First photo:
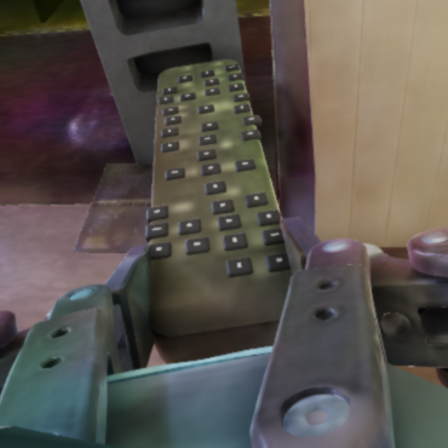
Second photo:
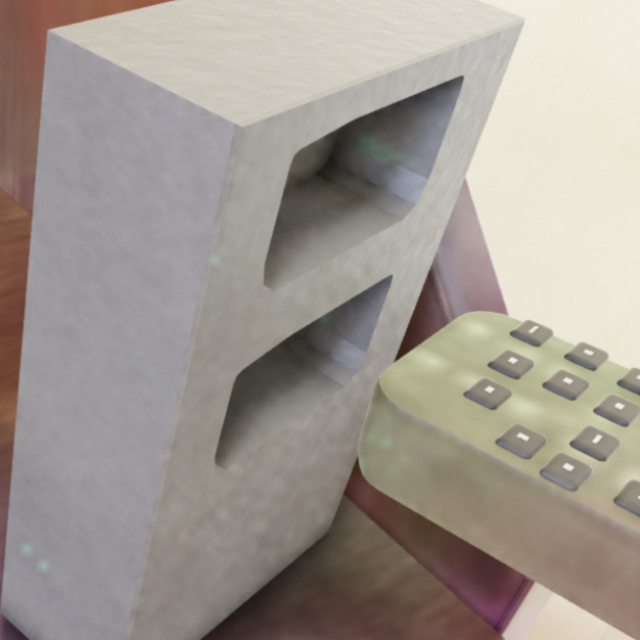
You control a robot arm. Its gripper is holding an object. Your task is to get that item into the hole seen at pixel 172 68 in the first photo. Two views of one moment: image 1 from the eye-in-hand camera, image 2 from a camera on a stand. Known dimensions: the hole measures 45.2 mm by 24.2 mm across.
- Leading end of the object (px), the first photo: x=200, y=77
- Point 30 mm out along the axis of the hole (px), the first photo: x=172, y=101
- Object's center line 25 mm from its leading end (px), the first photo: x=202, y=103
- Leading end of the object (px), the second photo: x=409, y=380
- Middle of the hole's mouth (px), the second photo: x=305, y=373
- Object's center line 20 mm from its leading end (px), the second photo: x=516, y=435
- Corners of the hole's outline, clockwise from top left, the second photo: x=237, y=367, x=395, y=271, x=357, y=377, x=208, y=482
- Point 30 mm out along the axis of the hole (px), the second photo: x=459, y=469
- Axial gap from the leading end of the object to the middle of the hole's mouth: 12 mm
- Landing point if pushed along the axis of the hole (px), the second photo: x=350, y=345
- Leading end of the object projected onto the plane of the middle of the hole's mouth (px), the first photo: x=198, y=65

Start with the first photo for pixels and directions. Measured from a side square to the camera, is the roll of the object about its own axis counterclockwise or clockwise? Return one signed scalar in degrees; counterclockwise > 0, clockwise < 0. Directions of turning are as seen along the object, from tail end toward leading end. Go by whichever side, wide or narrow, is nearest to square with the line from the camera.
4

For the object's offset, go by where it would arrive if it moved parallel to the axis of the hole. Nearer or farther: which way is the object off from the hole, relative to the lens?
Nearer

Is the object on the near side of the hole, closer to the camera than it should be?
Yes

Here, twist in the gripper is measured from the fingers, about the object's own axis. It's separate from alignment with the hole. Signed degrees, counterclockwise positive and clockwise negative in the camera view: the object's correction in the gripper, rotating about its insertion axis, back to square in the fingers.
2°

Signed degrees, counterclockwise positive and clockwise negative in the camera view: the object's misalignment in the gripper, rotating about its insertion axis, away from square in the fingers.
-2°

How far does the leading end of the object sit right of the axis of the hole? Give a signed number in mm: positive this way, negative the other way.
14

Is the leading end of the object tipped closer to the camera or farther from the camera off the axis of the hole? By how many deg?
4° farther

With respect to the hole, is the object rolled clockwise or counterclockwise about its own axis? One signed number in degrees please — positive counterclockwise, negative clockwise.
-1
